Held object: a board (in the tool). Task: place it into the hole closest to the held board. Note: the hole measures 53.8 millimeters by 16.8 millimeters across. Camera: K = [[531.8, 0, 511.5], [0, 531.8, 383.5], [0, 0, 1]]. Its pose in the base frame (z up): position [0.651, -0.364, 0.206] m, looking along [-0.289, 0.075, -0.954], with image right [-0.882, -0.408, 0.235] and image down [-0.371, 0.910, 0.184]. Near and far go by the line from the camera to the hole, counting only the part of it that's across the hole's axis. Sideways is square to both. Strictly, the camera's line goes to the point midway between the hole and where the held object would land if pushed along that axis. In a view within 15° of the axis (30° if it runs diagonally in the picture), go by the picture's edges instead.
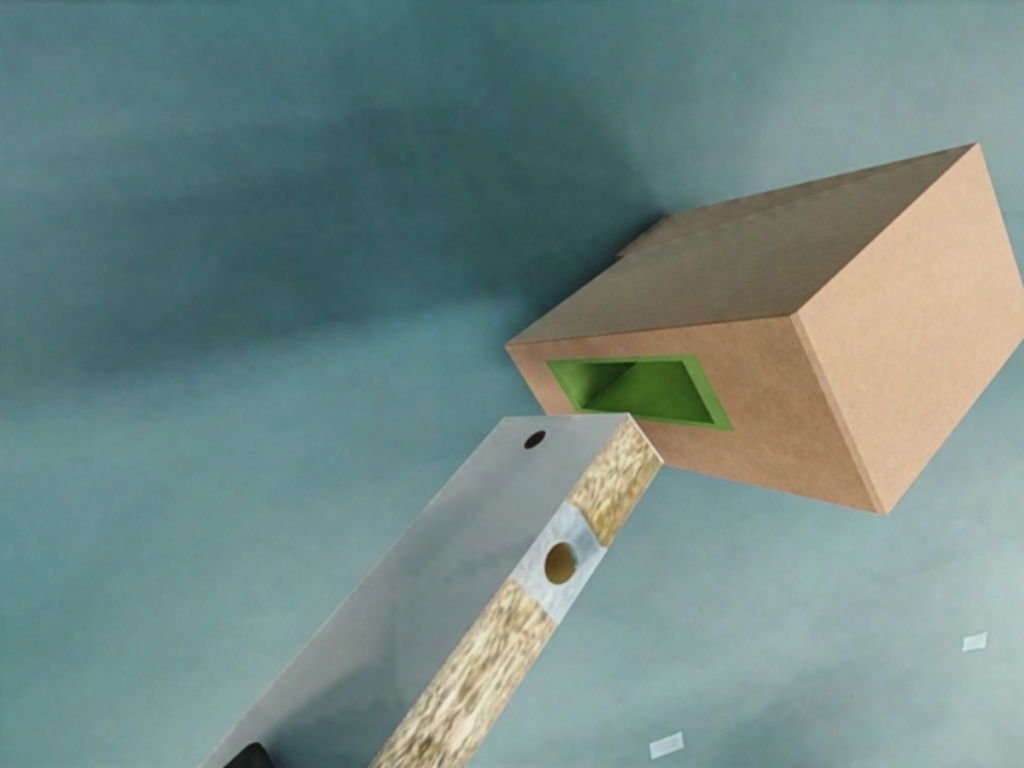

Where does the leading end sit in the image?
(572, 436)
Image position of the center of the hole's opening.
(622, 389)
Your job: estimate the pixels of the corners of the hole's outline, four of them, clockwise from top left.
(554, 364), (682, 360), (715, 424), (581, 408)
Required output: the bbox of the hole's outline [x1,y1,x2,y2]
[554, 360, 715, 424]
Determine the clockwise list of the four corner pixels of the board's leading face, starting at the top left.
(504, 417), (628, 412), (663, 461), (533, 452)
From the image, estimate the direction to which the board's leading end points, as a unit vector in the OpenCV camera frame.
[0.60, -0.67, 0.44]
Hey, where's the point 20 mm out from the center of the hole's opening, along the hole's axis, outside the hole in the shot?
(567, 436)
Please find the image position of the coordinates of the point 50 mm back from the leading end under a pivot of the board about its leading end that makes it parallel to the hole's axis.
(422, 566)
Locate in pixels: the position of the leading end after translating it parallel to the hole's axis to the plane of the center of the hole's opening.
(612, 402)
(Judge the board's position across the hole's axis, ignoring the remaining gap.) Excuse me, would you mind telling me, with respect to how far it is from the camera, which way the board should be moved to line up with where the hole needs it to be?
Nearer the camera
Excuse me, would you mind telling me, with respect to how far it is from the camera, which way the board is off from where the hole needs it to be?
Too far from the camera
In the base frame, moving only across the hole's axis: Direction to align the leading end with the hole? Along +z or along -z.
+z
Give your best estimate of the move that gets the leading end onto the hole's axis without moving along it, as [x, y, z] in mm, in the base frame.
[3.0, -4.4, 7.6]
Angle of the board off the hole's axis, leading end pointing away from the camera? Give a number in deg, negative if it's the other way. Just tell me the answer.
5
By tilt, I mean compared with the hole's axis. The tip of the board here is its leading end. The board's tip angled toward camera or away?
away
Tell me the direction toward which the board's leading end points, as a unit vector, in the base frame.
[-0.41, -0.82, -0.40]
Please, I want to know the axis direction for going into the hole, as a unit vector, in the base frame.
[-0.54, -0.80, -0.25]
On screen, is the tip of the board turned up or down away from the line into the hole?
up
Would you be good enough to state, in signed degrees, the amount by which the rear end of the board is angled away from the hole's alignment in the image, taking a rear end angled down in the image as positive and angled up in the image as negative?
+10°
